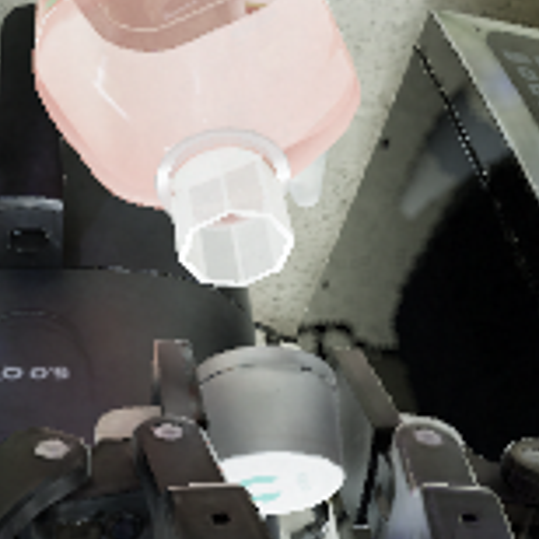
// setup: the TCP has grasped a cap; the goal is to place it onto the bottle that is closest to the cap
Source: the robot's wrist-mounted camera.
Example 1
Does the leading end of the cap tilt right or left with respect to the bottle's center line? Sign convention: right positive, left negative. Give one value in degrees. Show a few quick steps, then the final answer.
Leading end at (260, 386)
20 mm back along its center line: (267, 473)
If it were straight, that would be at (274, 471)
The difference has a component of 7.3 px left
At about 5.09 px/mm, that's 7.3 / 5.09 = 1.4 mm
Its rear end leans asin(1.4 / 20) = 4° that way, so its leading end points right
=> +4

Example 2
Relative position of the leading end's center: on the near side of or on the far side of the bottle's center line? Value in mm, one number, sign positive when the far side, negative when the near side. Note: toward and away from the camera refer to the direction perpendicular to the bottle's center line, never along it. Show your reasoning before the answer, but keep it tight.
Leading end at (260, 386), bottle at (236, 249)
Gap along the axis ≈ 32.2 mm
Pushed straight on, it lands at (239, 269)
Its miss has a component of 20.0 px to the far side
Scale that way ≈ 2.88 px/mm
Offset = 20.0 / 2.88 = 6.9 mm
=> +6.9
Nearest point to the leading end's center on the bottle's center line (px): (258, 367)
